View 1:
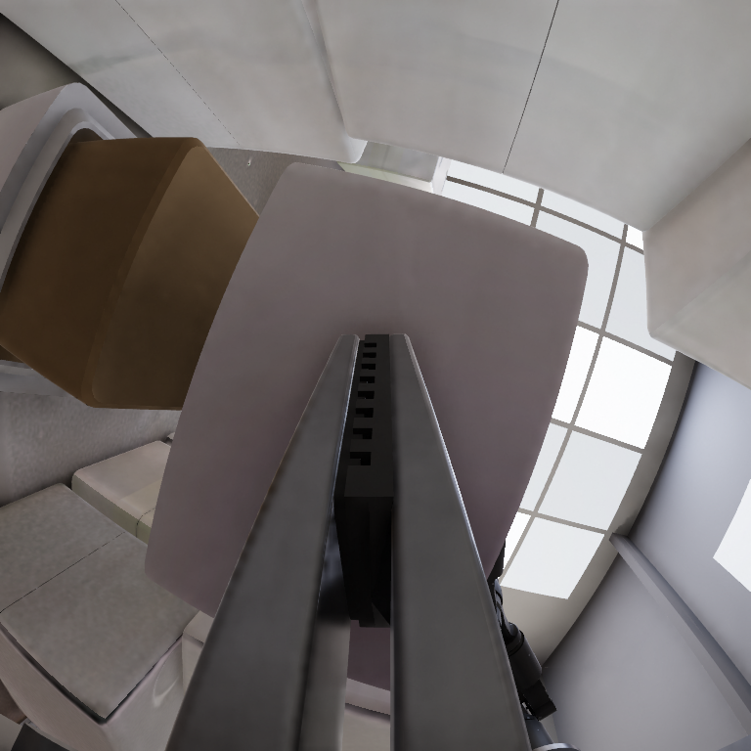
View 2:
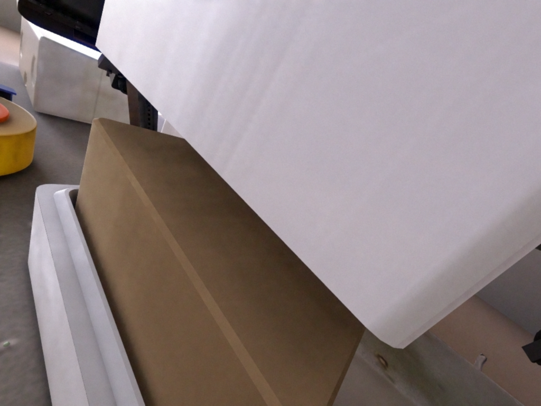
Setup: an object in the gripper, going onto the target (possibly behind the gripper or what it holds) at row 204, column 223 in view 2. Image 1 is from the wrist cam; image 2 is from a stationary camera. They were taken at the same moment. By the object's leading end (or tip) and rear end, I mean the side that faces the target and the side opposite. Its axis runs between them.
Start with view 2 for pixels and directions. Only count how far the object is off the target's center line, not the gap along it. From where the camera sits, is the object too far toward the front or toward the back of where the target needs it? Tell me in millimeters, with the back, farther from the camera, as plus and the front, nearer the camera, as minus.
+29.7 mm
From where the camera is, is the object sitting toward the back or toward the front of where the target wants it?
back
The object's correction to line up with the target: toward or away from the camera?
Toward
